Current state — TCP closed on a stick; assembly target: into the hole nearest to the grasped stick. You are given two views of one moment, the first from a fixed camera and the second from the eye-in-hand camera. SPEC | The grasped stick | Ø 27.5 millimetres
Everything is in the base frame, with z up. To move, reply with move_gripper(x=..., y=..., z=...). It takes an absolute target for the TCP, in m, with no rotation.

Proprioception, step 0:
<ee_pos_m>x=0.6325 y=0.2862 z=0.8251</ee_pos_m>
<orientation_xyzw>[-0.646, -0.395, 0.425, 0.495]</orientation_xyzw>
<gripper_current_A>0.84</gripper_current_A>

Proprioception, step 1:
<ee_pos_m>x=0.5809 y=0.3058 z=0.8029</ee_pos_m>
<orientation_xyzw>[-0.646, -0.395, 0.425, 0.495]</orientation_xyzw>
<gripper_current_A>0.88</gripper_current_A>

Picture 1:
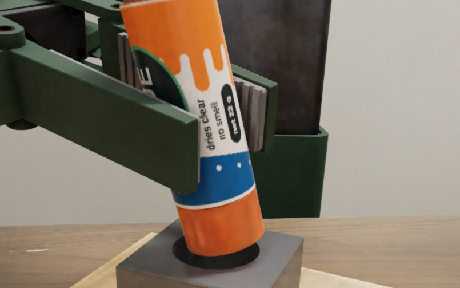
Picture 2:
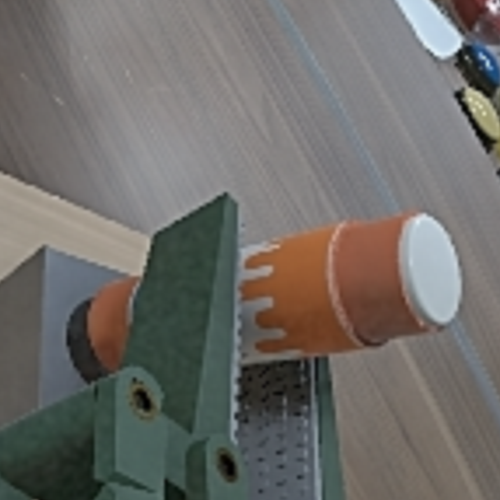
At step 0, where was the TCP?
x=0.6325 y=0.2862 z=0.8251
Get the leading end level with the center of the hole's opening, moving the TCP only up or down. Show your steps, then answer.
Now at x=0.5809 y=0.3058 z=0.8029
Move by x=0.0000 y=0.0000 z=-0.0055
x: 0.5809 + 0.0000 = 0.5809
y: 0.3058 + 0.0000 = 0.3058
z: 0.8029 - 0.0055 = 0.7974
Final answer: move_gripper(x=0.5809, y=0.3058, z=0.7974)
